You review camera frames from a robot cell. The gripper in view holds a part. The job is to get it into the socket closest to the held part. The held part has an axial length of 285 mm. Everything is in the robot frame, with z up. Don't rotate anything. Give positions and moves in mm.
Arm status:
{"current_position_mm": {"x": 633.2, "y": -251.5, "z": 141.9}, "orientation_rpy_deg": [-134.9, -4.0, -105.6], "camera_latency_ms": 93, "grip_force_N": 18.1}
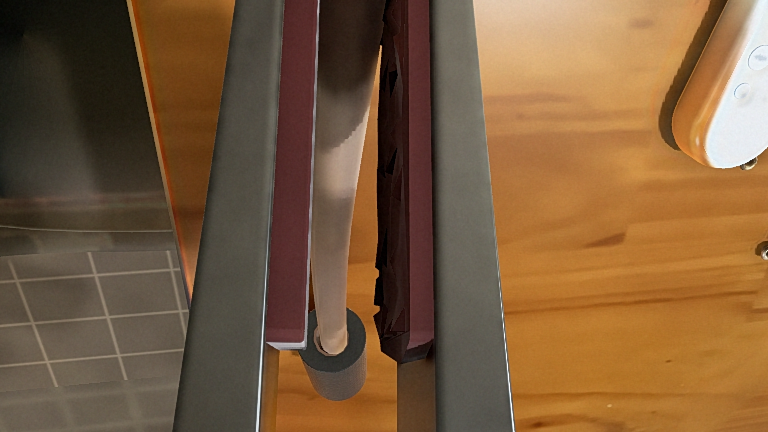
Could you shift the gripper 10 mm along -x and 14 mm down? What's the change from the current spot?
{"x": -10.0, "y": 0.0, "z": -14.0}
